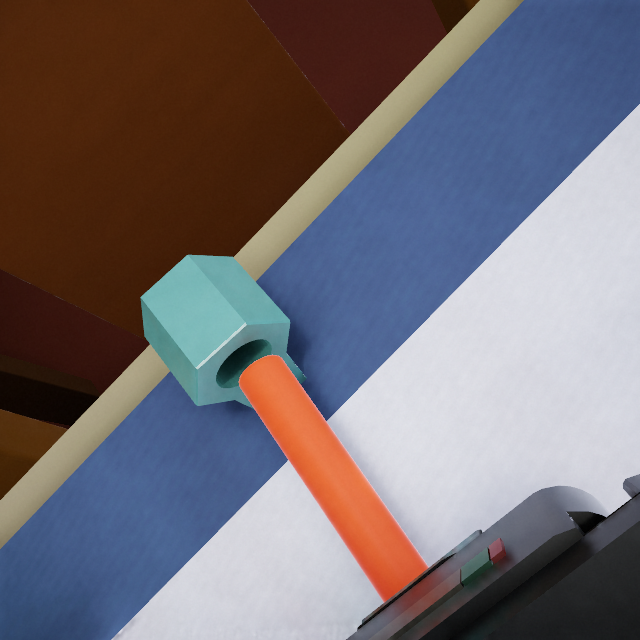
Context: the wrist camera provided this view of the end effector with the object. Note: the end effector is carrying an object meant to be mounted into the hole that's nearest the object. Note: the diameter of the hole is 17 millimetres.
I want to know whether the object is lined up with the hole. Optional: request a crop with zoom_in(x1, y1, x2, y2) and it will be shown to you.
zoom_in(170, 260, 450, 540)
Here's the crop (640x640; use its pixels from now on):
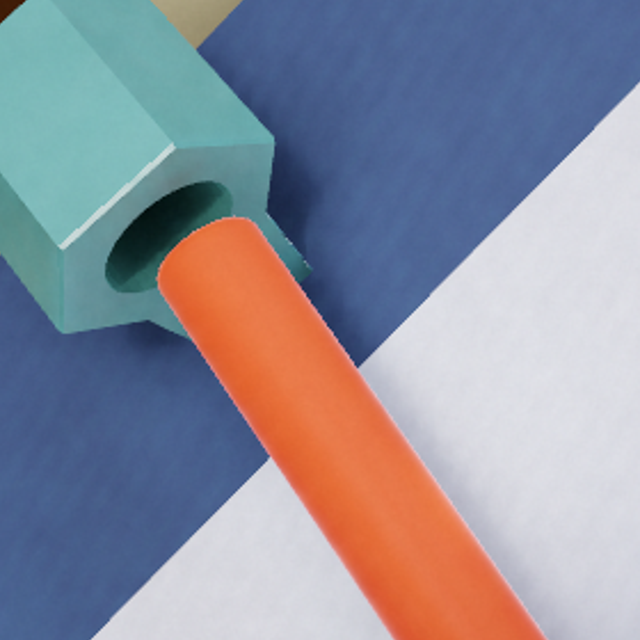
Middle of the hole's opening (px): x=169, y=238
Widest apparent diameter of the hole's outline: 153 px
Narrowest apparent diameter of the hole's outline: 72 px
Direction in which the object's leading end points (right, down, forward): [-0.55, -0.72, 0.42]
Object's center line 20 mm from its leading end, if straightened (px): x=313, y=383
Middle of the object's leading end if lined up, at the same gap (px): x=199, y=274
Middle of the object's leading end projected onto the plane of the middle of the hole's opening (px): x=173, y=215
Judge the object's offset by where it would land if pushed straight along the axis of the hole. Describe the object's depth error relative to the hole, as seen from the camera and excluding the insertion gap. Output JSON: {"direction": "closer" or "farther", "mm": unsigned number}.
{"direction": "closer", "mm": 4}
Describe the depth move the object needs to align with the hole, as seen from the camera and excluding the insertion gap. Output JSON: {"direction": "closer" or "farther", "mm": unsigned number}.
{"direction": "farther", "mm": 4}
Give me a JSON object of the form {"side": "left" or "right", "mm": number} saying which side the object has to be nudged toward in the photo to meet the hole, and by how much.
{"side": "left", "mm": 2}
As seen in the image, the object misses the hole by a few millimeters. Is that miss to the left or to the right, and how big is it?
To the right, 2 mm
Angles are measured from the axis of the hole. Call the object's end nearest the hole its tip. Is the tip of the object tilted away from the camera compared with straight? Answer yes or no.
no
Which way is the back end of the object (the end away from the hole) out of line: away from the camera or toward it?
Away from the camera
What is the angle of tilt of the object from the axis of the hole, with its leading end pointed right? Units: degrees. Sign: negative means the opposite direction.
4.8
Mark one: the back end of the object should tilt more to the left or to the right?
right
